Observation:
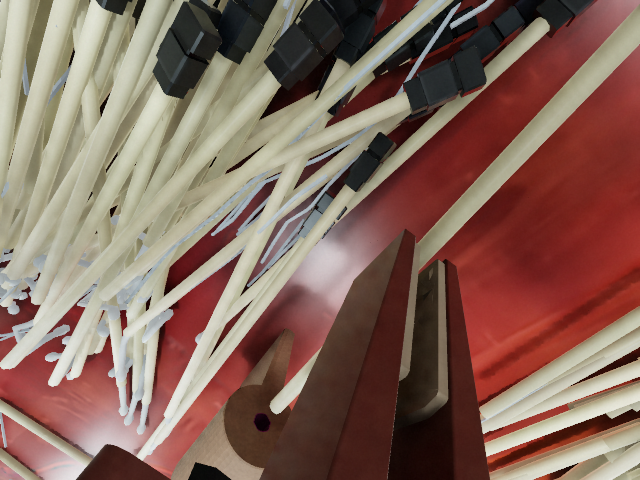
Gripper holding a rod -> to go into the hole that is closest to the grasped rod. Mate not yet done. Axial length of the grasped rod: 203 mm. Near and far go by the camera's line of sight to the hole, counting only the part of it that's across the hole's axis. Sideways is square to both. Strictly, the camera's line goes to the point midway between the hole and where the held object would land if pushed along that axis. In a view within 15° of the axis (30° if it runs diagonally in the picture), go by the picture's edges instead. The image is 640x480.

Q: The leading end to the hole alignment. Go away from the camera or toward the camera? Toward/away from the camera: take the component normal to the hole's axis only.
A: Toward

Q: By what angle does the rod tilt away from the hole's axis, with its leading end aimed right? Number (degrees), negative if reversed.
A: -1.0

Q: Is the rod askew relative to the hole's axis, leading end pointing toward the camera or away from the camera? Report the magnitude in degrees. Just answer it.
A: Away, 0.3°
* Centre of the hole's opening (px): (262, 422)
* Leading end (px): (275, 407)
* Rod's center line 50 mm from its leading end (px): (360, 317)
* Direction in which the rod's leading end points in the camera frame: [-0.56, 0.74, 0.38]
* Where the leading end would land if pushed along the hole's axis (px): (266, 417)
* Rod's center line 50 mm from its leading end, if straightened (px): (358, 315)
